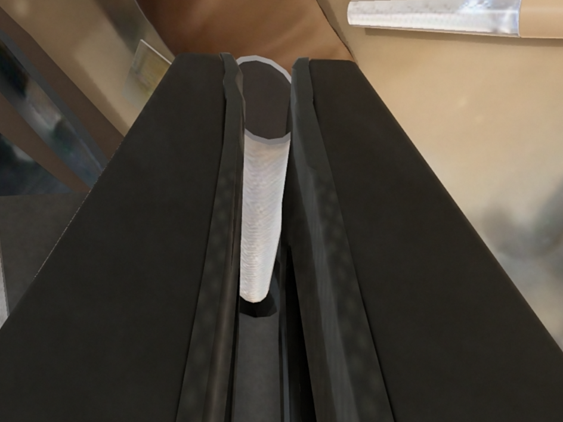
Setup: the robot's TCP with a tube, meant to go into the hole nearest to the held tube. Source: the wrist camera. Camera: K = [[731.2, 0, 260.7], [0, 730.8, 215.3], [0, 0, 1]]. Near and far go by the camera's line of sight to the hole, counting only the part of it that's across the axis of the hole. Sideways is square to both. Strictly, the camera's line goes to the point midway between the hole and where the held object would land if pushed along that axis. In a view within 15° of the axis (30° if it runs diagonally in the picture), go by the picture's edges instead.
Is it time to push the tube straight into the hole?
No. Tilt the tube's rear end 8.5° right and 17.6° farther from the camera, pivoting on its leading end. Move the tube 2 mm farther from the camera. Then slide it straight in.
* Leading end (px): [250, 279]
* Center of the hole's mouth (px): [248, 276]
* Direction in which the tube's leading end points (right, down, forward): [-0.04, 0.42, 0.91]
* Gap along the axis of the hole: 2 mm
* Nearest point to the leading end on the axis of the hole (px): [253, 266]
